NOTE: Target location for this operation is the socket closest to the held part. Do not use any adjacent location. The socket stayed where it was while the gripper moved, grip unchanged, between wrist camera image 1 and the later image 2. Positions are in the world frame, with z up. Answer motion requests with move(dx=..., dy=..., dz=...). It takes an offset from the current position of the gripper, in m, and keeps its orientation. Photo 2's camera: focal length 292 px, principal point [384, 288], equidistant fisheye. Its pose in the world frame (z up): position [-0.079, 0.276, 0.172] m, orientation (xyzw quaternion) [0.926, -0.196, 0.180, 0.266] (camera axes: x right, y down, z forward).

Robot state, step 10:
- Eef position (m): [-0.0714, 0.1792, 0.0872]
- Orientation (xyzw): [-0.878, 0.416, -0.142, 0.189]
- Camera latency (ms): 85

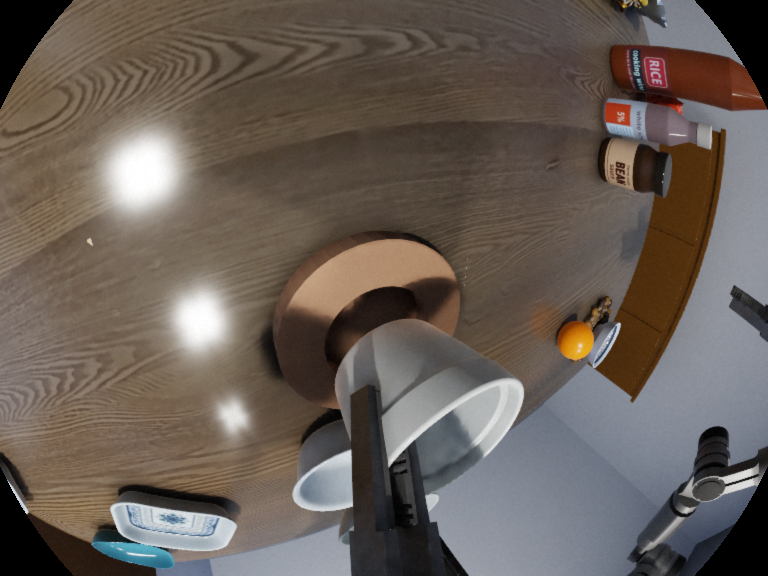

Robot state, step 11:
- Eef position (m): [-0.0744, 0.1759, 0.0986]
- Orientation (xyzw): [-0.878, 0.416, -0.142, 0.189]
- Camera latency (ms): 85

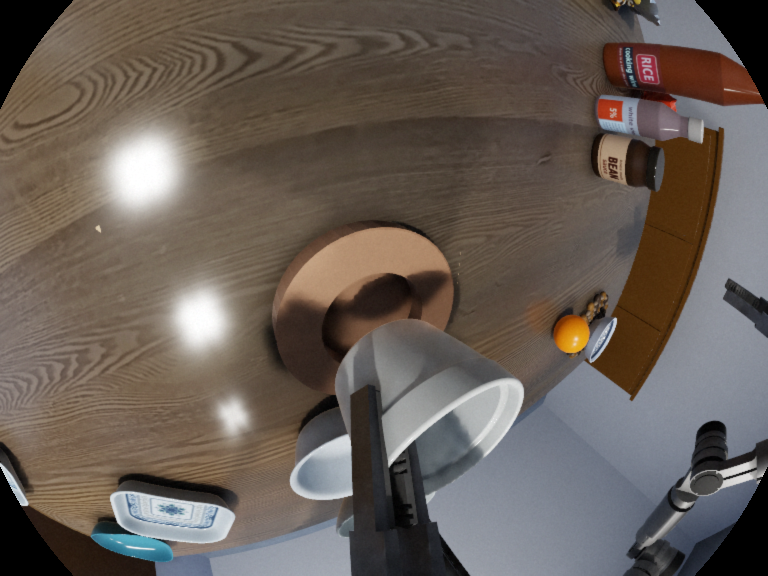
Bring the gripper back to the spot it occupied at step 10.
move(dx=0.0030, dy=0.0033, dz=-0.0114)
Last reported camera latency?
85 ms
